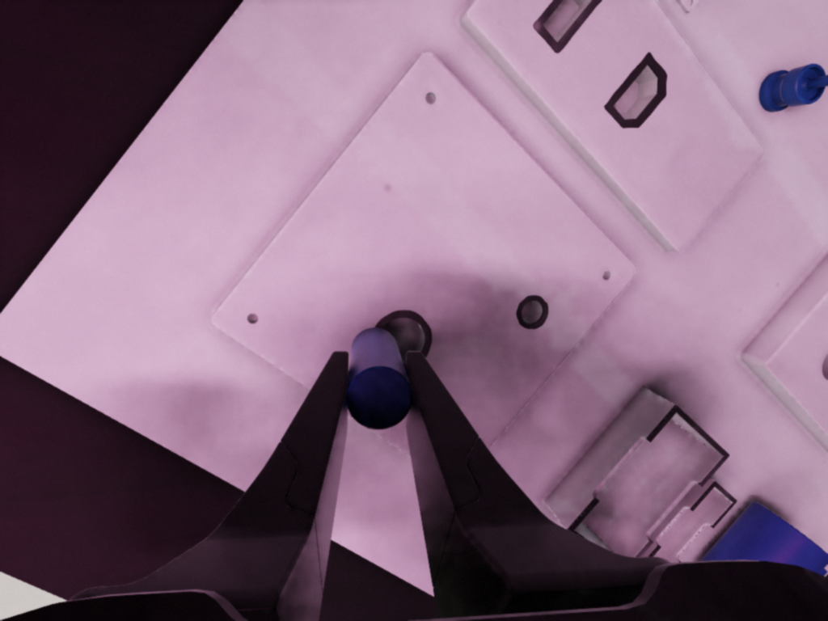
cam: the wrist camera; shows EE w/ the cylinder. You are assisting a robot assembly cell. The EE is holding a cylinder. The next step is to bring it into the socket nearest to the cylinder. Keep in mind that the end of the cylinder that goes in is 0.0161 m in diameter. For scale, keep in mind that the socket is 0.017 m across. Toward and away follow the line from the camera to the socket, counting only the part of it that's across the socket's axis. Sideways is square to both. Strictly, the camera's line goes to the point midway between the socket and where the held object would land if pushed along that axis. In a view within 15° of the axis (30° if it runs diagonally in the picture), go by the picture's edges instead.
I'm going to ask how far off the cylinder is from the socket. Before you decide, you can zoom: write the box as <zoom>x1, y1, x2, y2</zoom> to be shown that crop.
<zoom>290, 270, 490, 470</zoom>
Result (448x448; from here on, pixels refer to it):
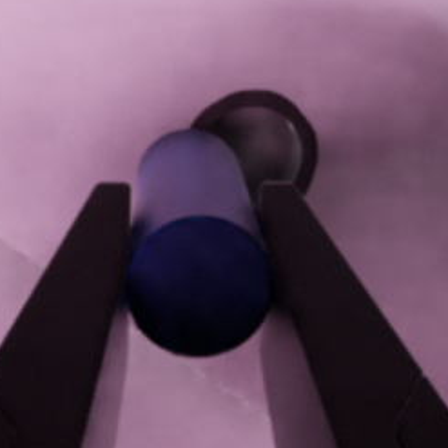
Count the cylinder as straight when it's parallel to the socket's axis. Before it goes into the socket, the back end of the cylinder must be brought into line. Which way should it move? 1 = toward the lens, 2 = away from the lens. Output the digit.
2
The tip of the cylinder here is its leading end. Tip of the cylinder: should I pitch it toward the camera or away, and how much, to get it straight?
Toward, 8°
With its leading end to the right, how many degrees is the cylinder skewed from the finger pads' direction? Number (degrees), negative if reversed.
1
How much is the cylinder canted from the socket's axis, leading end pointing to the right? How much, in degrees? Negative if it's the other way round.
4
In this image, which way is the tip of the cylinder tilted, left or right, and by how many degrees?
Right, 4 degrees
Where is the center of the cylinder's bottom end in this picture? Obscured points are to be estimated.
[188, 179]
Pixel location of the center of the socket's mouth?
[250, 159]
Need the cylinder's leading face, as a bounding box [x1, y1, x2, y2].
[136, 128, 241, 230]
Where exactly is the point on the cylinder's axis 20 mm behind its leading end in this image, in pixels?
[192, 214]
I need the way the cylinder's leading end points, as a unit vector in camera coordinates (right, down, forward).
[-0.10, -0.15, 0.98]
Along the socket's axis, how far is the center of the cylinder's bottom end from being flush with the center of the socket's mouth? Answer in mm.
1.6 mm
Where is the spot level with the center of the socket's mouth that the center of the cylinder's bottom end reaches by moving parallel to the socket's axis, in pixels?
[187, 176]
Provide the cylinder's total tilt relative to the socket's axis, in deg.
8
